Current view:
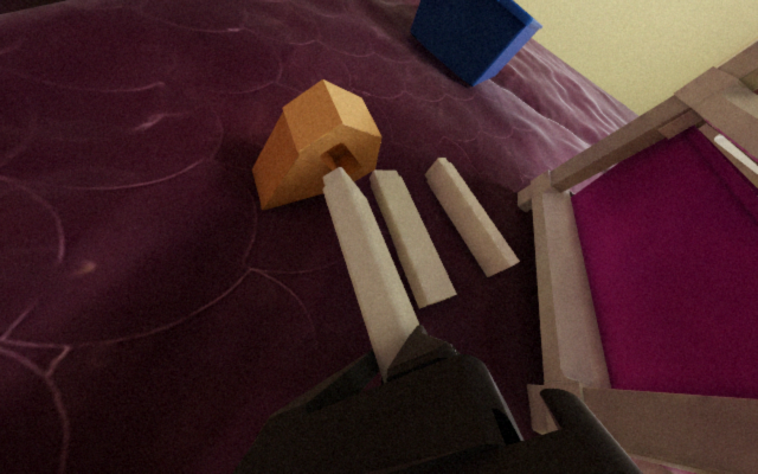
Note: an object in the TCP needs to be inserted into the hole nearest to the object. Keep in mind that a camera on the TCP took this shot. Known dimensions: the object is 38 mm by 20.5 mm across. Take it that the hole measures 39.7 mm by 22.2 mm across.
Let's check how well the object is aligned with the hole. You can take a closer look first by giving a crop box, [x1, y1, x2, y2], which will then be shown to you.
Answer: [200, 70, 500, 370]
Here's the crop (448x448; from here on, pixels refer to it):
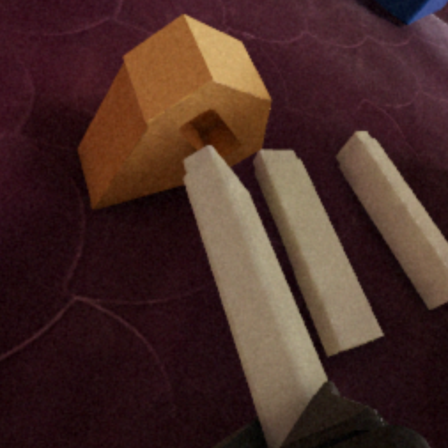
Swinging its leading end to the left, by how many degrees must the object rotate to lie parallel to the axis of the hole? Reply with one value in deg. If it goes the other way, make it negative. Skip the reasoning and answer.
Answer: +1
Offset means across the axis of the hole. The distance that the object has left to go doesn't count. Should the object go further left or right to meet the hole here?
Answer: right
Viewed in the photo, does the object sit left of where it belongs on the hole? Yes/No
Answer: Yes
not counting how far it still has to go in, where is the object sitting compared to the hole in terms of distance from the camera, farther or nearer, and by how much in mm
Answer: nearer, 6.9 mm
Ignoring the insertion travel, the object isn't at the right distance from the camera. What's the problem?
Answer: It's too close to the camera.
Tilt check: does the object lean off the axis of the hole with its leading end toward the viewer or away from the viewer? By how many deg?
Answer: 7 degrees away
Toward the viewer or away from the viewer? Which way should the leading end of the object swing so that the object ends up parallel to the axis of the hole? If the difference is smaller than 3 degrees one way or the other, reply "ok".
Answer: toward
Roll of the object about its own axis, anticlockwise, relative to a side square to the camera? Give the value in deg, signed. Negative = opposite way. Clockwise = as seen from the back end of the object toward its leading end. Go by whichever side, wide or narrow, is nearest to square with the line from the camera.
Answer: +15
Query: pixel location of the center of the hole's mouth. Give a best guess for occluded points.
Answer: [211, 138]
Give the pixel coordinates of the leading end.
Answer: [212, 171]
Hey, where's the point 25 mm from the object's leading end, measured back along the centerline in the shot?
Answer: [226, 208]
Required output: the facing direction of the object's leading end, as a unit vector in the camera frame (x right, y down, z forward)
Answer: [-0.34, -0.82, 0.46]
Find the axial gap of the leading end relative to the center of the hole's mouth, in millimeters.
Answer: 25.0
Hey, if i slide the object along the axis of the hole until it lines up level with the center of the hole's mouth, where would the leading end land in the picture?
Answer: [197, 134]
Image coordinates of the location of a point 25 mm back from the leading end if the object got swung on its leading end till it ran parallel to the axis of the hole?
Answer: [229, 211]
